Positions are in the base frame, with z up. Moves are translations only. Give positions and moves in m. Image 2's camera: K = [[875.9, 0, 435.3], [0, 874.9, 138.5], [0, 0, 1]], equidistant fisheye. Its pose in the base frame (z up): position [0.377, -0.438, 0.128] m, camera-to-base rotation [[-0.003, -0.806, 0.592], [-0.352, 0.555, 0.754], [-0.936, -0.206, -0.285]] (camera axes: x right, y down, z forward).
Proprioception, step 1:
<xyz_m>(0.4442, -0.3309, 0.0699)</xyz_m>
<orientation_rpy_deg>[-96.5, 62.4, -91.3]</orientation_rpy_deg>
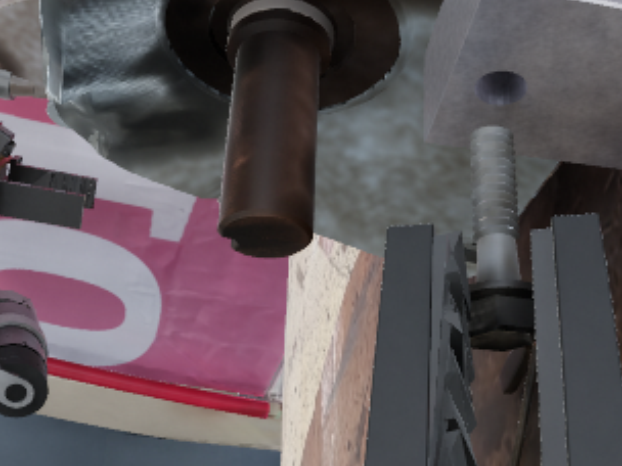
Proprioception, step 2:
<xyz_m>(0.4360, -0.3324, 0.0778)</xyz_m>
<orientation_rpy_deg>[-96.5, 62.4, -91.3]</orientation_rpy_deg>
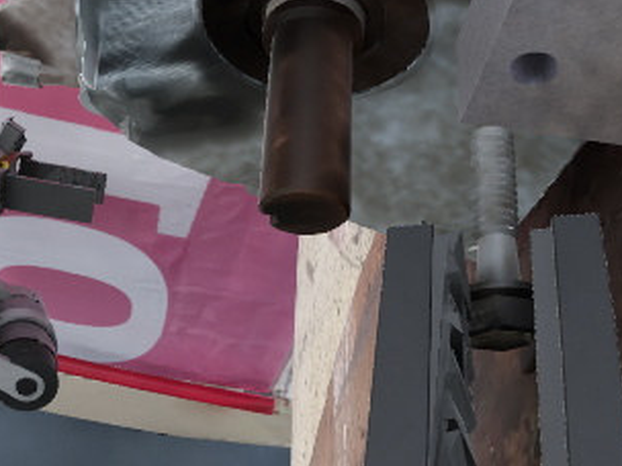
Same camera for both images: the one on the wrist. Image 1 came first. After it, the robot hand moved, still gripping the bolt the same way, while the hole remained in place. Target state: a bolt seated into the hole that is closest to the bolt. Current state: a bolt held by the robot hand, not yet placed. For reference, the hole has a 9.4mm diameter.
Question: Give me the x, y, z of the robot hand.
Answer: (0.4360, -0.3324, 0.0778)
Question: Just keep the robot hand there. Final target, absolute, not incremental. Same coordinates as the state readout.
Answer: (0.4360, -0.3324, 0.0778)
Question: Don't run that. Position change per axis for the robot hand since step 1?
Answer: (-0.0082, -0.0015, 0.0079)
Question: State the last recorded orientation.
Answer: [-96.5, 62.4, -91.3]
